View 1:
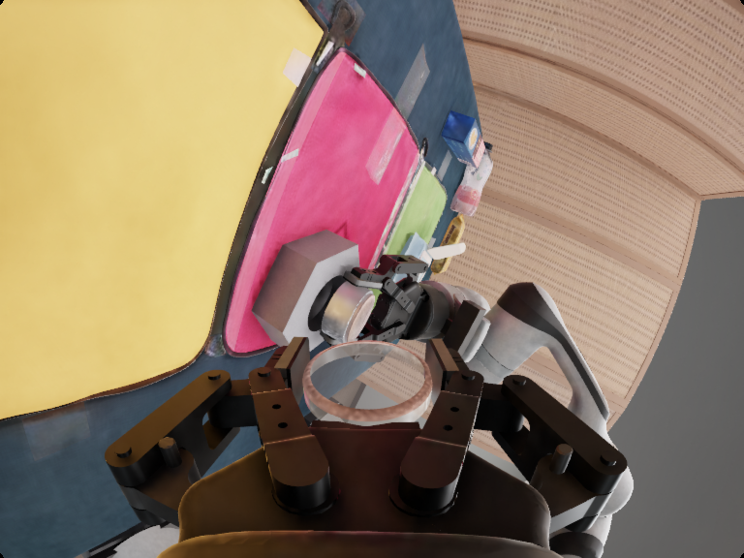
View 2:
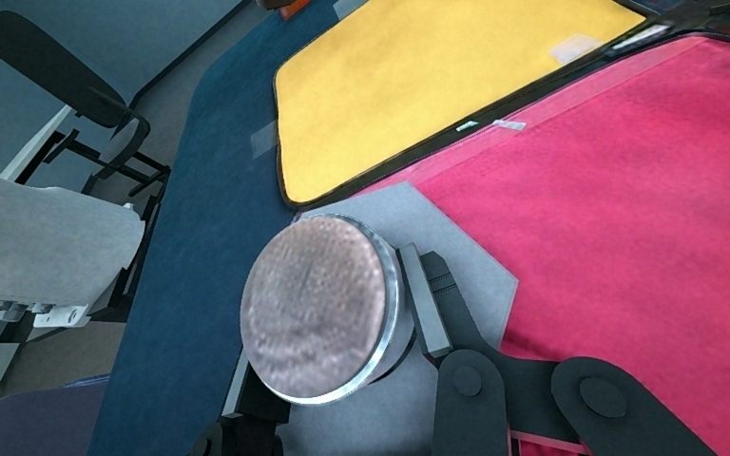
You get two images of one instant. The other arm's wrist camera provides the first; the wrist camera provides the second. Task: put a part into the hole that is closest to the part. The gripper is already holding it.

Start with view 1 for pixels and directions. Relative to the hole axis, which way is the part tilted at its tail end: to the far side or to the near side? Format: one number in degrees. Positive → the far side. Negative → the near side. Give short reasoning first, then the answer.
If it were straight, the part would be seen about 68° from end-on
It's seen about 73° from end-on
Its tail end leans 73 - 68 = 5° to the far side, so its leading end points to the near side
Answer: +5
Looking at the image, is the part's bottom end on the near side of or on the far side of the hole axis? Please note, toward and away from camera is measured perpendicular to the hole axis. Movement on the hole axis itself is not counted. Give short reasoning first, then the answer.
View 1: leading end at (337, 306), hole at (327, 303)
View 2: leading end at (345, 301), hole at (351, 302)
Let g be the gap along the axis, d the offset away from view 1's camera, and s the offset downward in view 1
s ≈ -2.6 mm
In view 1 it looks 9.3 mm out along the axis: 0.92 g + 0.39 d = 9.3
In view 2 it looks 0.1 mm across the axis (down is positive): 0.98 d + 0.21 s = 0.1
Solving: g = 9.8 mm, d = 0.7 mm
Answer: Far side
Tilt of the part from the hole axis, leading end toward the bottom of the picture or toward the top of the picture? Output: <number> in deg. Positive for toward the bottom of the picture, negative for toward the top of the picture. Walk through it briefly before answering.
Leading end at (337, 306)
20 mm back along its center line: (354, 315)
If it were straight, that would be at (354, 316)
The difference has a component of 0.8 px toward the top of the picture
At about 1.03 px/mm, that's 0.8 / 1.03 = 0.8 mm
Its tail end leans asin(0.8 / 20) = 2° that way, so its leading end points toward the bottom of the picture
Answer: +2
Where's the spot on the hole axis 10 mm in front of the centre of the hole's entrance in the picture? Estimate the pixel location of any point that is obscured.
(335, 308)
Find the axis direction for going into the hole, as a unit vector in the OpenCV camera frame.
[-0.84, -0.44, 0.32]
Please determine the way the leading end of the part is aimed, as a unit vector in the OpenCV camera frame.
[-0.87, -0.43, 0.24]
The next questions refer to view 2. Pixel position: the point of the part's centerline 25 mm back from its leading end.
(309, 296)
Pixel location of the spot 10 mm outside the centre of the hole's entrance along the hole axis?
(340, 299)
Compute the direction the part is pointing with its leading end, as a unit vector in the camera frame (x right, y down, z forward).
[0.39, 0.33, 0.86]
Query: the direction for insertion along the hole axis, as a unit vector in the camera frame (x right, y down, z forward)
[0.42, 0.40, 0.81]
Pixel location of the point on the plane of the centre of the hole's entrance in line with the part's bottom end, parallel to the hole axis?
(356, 304)
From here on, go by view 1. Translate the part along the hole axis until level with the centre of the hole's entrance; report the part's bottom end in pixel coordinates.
(329, 301)
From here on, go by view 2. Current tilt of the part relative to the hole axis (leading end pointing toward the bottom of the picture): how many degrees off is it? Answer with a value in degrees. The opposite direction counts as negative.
-4
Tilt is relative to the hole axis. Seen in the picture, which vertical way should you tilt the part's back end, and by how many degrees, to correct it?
Up, 4°
